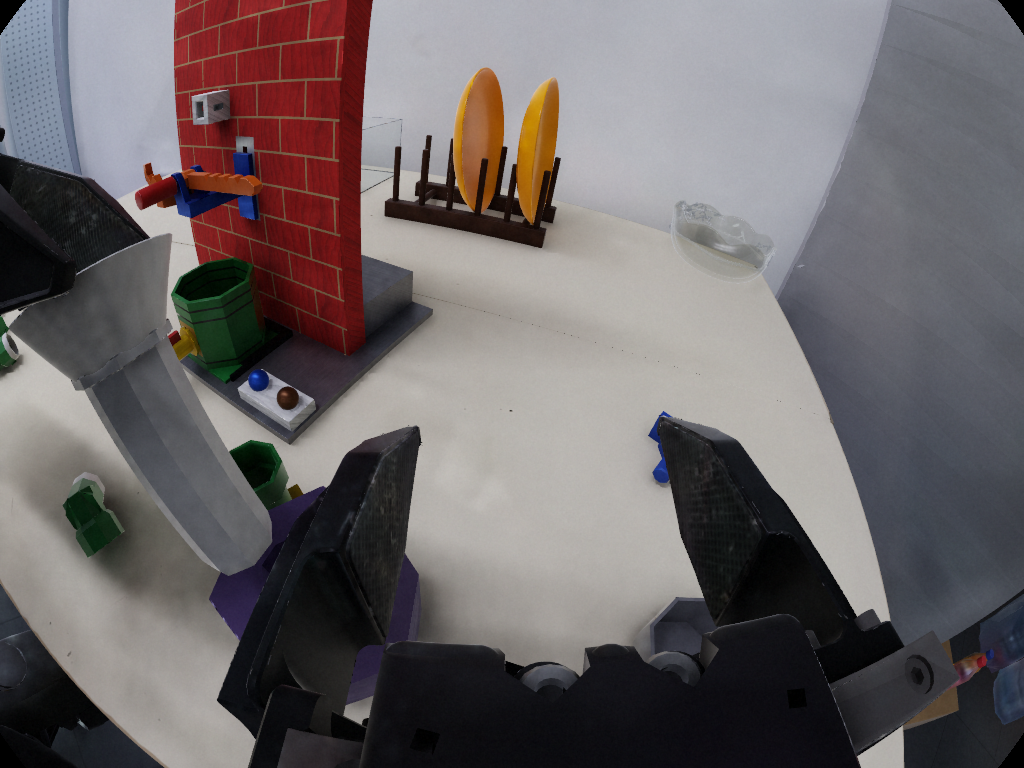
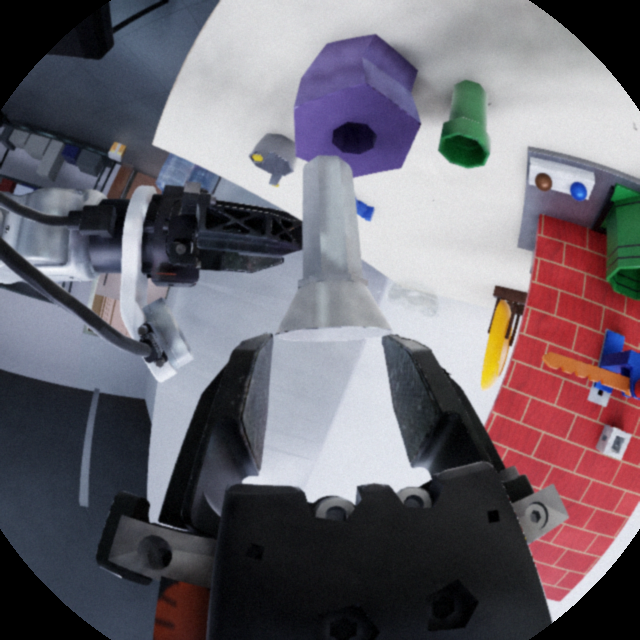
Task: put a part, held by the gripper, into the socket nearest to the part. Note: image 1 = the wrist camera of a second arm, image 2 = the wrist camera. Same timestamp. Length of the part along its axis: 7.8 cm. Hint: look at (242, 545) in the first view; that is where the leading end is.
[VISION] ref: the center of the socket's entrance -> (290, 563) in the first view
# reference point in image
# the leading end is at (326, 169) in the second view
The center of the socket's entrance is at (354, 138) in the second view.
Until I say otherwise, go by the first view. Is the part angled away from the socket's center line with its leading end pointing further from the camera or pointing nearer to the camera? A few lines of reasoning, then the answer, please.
If it were straight, the part would be seen about 53° from end-on
It's seen about 57° from end-on
Its rear end leans 57 - 53 = 4° further from the camera, so its leading end points nearer to the camera
So: nearer

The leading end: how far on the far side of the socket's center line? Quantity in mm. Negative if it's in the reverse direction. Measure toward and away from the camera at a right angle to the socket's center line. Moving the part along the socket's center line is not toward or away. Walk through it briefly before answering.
The first view: leading end at (242, 545), socket at (290, 563)
The second view: leading end at (326, 169), socket at (354, 138)
Let g be the gap along the axis, d the offset away from the first view's camera, and s the offset downward in the first view
s ≈ 7.5 mm
In the first view it looks 12.6 mm out along the axis: 0.74 g + 0.68 d - 0.02 s = 12.6
In the second view it looks -13.3 mm across the axis (right is positive): 0.95 d - 0.32 s = -13.3
Solving: g = 27.8 mm, d = -11.5 mm
So: -11.5

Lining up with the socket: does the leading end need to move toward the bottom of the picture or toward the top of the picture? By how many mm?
7.5 mm up
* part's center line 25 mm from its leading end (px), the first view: (191, 476)
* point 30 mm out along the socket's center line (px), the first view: (241, 506)
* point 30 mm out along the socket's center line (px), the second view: (354, 177)
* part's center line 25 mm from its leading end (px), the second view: (328, 211)
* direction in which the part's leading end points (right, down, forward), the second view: [-0.03, -0.99, 0.17]
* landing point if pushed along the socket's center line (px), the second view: (328, 134)
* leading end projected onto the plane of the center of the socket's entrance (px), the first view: (292, 596)

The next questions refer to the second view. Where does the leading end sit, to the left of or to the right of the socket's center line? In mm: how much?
13.5 mm left

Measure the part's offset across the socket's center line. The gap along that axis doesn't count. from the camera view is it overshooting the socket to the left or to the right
to the left
